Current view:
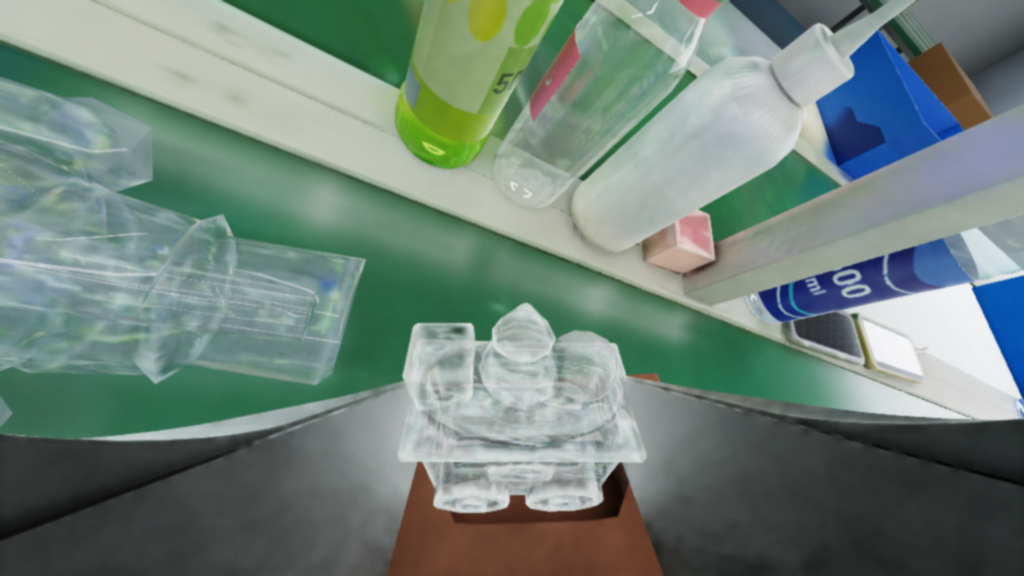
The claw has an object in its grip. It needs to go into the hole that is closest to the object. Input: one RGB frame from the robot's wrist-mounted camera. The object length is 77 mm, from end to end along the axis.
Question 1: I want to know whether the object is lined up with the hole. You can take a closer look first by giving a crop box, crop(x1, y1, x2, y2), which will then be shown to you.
crop(320, 56, 840, 576)
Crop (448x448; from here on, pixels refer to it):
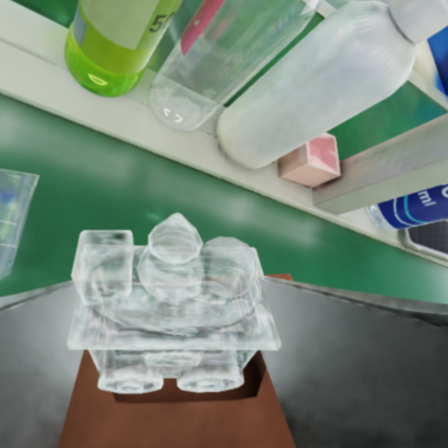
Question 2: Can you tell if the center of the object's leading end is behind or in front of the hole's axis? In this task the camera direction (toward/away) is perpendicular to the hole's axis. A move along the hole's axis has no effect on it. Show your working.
Leading end at (168, 345), hole at (183, 351)
Gap along the axis ≈ 3.8 mm
Pushed straight in, it lands at (169, 350)
Its miss has a component of 2.3 px away from the viewer
Scale that way ≈ 2.47 px/mm
Offset = 2.3 / 2.47 = 0.9 mm
Answer: Behind
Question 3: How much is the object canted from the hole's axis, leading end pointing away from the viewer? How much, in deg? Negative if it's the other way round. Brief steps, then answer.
Leading end at (168, 345)
50 mm back along its center line: (169, 281)
If it were straight, that would be at (160, 256)
The difference has a component of 23.6 px toward the viewer
At about 2.67 px/mm, that's 23.6 / 2.67 = 8.8 mm
Its back end leans asin(8.8 / 50) = 10° that way, so its leading end points away from the viewer
Answer: 10
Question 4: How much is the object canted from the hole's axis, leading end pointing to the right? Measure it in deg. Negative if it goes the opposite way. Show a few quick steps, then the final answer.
Leading end at (168, 345)
50 mm back along its center line: (169, 281)
If it were straight, that would be at (160, 256)
The difference has a component of 7.7 px to the right
At about 3.48 px/mm, that's 7.7 / 3.48 = 2.2 mm
Its back end leans asin(2.2 / 50) = 3° that way, so its leading end points to the left
Answer: -3
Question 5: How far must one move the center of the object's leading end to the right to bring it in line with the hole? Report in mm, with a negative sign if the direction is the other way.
5.6
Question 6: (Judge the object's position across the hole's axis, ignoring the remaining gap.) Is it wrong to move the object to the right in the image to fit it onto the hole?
No
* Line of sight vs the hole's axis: 27°
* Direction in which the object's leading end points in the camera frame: [0.01, 0.70, 0.71]
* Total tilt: 10°
